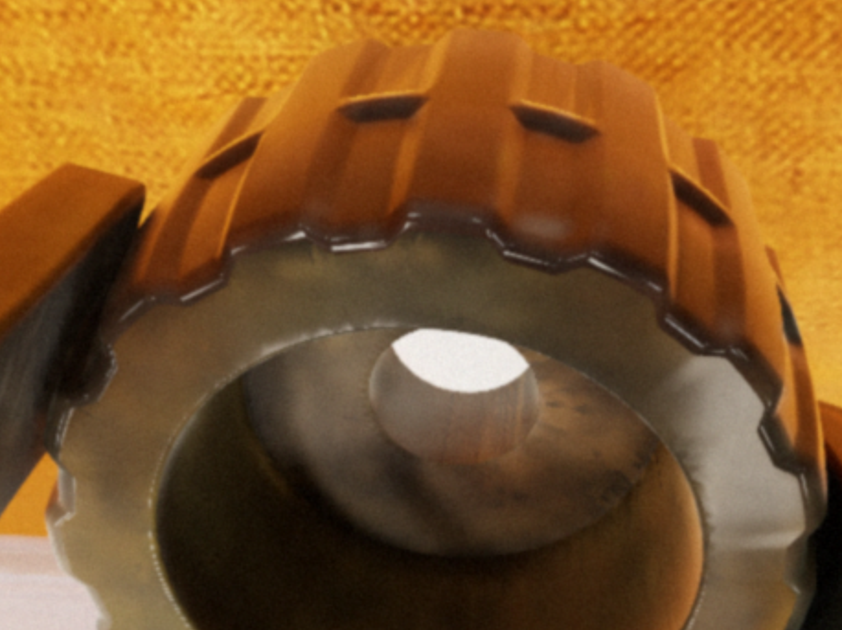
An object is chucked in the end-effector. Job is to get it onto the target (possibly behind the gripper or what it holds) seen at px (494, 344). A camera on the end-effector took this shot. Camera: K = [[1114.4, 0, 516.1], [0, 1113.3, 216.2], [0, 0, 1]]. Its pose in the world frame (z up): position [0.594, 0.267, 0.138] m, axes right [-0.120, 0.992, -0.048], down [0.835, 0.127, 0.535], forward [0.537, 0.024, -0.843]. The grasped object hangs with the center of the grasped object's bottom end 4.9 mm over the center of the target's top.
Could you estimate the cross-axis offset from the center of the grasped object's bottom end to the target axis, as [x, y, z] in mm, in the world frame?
[6.1, 3.2, 0.0]
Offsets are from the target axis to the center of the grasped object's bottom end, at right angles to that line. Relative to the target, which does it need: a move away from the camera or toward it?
away
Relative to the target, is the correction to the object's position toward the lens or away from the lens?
Away from the lens
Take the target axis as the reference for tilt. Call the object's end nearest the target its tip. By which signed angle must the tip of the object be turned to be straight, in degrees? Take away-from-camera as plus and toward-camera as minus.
-5°
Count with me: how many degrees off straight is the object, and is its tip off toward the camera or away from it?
5 degrees, away from the camera.
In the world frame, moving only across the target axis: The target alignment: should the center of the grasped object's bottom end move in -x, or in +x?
+x
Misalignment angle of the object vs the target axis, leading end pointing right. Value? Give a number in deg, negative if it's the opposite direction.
1
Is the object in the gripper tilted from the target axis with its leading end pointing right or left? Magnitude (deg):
right, 1°
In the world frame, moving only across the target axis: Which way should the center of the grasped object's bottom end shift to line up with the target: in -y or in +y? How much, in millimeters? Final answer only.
+y, 3.2 mm
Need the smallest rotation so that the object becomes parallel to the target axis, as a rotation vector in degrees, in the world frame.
[-1, 5, 0]
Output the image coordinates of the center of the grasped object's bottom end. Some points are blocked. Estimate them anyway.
[465, 323]
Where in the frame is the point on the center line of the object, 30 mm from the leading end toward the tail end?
[429, 543]
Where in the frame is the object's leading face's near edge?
[499, 26]
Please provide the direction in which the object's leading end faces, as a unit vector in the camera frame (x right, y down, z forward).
[0.05, -0.46, 0.88]
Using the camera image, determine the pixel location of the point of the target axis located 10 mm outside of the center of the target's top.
[487, 408]
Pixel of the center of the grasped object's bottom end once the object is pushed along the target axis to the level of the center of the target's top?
[469, 293]
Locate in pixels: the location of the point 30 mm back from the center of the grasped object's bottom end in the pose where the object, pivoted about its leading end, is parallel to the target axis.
[431, 567]
